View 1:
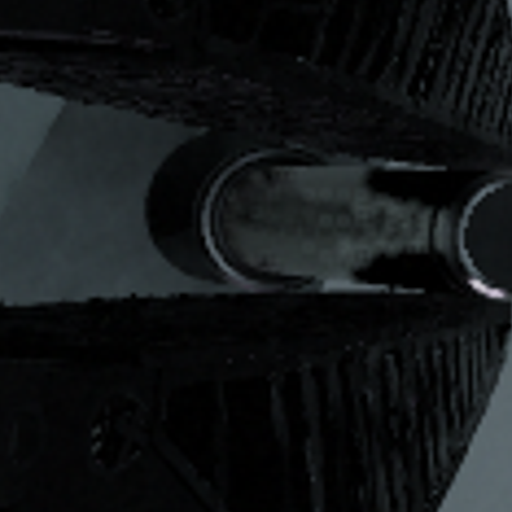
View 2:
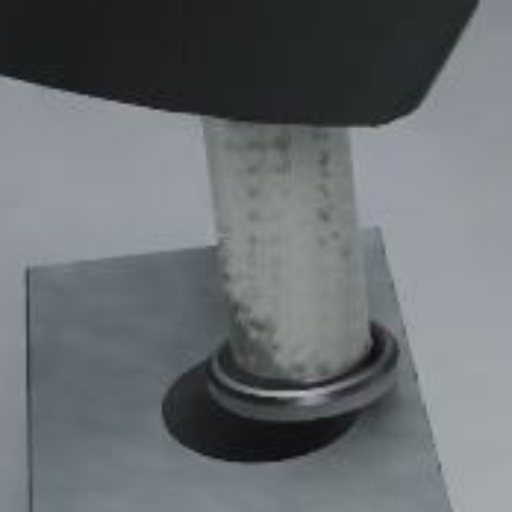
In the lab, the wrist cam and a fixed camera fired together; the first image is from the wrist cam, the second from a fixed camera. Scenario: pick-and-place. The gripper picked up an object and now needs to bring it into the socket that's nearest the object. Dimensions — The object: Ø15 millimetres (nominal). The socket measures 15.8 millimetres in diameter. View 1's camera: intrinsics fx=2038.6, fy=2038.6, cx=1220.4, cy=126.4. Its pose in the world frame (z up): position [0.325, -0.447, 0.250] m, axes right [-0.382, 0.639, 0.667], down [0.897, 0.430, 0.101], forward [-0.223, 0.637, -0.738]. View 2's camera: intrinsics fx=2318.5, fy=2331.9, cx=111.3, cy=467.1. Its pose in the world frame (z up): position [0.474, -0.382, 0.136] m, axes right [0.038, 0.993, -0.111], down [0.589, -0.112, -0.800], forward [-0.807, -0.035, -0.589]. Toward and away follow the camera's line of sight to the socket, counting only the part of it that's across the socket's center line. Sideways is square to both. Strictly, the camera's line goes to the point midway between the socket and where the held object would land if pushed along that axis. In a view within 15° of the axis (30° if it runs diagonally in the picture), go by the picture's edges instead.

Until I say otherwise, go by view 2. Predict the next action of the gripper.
Tilt the object's tail end 6° nearer to the camera, pivoting on its leading end. Shift the object 3 mm to the left and 1 mm nearer to the camera. Then push it straight in.
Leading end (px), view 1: (269, 218)
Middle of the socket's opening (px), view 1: (230, 205)
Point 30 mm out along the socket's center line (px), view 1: (333, 248)
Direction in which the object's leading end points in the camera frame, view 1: [-0.69, 0.01, 0.73]
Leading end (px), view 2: (304, 376)
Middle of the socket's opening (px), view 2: (262, 402)
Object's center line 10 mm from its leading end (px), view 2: (290, 260)
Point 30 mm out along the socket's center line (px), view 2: (231, 54)
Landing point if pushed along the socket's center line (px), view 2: (305, 395)
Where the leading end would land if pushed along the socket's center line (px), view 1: (264, 216)

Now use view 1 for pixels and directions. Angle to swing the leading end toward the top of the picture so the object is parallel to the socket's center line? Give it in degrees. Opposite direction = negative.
6
